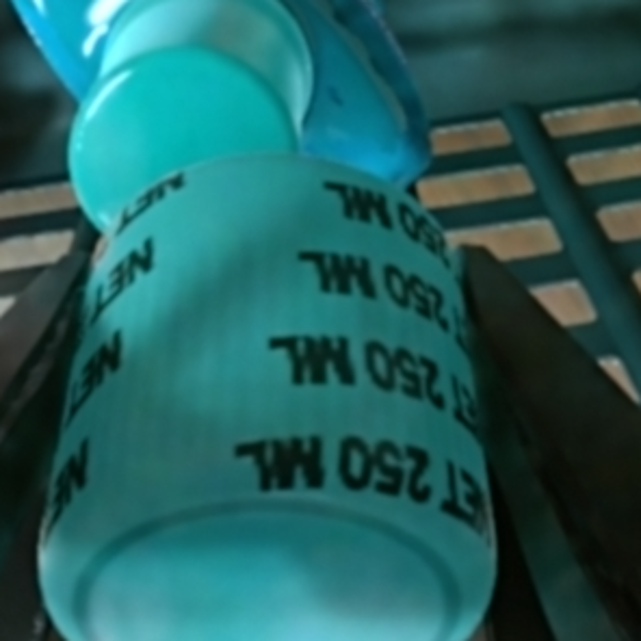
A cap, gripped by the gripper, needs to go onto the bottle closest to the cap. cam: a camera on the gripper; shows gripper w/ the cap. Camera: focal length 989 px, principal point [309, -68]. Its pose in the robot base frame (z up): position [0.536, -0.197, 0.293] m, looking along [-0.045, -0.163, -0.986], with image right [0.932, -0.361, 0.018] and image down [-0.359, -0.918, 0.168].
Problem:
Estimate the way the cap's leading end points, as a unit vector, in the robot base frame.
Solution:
[0.13, 0.32, -0.94]

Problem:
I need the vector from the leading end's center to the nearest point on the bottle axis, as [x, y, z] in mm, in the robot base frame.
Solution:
[-6.9, 9.1, 0.0]

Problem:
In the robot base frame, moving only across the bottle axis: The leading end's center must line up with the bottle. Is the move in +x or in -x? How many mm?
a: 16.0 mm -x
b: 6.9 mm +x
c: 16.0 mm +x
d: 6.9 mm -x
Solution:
d

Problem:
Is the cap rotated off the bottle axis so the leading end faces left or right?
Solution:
left

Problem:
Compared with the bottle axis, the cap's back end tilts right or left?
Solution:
right

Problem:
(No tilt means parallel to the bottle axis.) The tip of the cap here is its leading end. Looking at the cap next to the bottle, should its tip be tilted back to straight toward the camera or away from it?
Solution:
Its tip should be tilted back away from the camera.

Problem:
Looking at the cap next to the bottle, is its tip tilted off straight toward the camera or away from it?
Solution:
Its tip is tilted off toward the camera.

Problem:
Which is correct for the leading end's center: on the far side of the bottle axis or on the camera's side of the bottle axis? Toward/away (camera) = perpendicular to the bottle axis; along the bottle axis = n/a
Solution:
far side

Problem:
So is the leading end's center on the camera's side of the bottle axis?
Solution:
no

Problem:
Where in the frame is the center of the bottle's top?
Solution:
[183, 162]

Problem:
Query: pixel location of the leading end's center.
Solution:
[275, 279]

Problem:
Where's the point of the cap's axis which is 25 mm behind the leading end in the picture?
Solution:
[268, 562]

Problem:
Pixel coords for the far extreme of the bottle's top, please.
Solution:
[169, 268]

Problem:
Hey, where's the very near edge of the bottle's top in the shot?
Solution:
[198, 51]

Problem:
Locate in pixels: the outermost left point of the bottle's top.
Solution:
[68, 146]

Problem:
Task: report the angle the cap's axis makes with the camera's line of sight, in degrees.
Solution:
49°

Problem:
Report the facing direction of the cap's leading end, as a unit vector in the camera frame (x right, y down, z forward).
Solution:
[-0.01, -0.49, 0.87]

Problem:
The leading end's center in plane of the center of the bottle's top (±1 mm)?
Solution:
no

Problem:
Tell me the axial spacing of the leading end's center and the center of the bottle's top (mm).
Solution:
13.1 mm

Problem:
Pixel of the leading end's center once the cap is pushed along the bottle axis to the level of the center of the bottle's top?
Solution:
[277, 215]

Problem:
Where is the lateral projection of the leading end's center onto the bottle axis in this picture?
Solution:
[168, 219]
